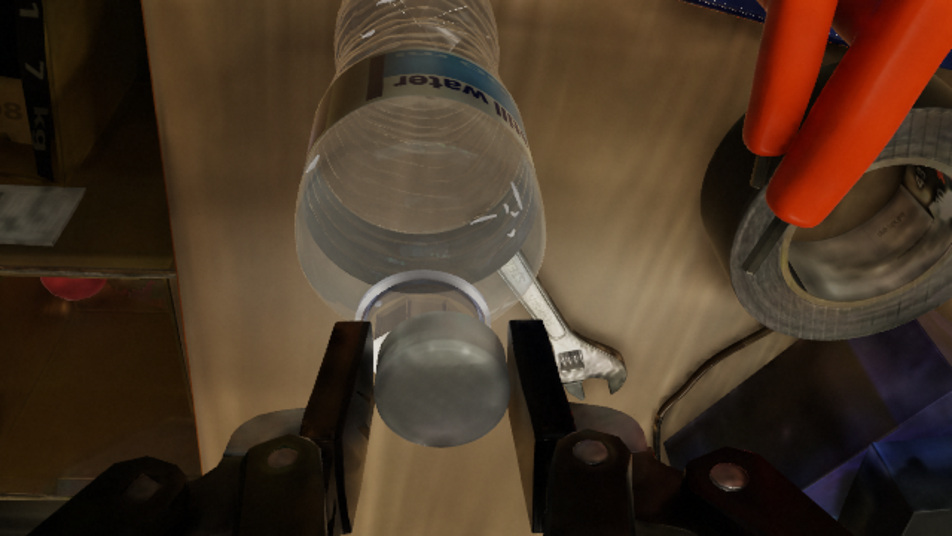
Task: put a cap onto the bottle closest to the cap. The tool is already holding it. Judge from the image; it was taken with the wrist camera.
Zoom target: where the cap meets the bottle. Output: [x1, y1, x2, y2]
[300, 210, 560, 470]
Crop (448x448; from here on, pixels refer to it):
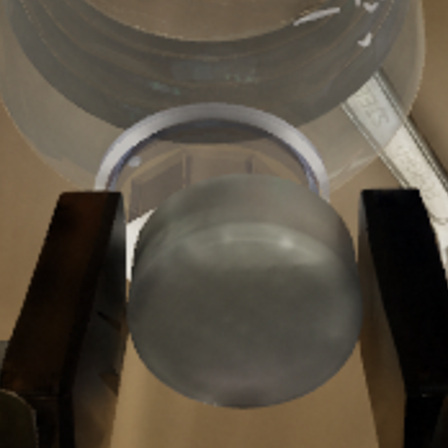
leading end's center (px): (244, 266)
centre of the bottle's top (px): (209, 257)
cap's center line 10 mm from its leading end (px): (244, 323)
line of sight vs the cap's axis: 39°
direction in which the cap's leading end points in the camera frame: [-0.04, -0.53, 0.85]
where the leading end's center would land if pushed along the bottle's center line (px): (244, 246)
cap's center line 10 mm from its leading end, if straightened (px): (245, 331)
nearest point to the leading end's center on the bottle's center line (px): (209, 277)
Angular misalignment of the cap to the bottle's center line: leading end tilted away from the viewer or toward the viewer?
away
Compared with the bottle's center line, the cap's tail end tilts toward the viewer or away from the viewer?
toward
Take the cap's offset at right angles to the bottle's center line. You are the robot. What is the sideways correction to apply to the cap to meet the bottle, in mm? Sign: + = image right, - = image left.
-4.1 mm
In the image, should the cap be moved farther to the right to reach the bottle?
No
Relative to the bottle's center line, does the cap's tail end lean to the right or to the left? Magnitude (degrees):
1° left
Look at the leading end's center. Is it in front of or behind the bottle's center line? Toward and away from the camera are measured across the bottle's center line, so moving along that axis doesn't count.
in front
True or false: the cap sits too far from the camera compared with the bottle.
False
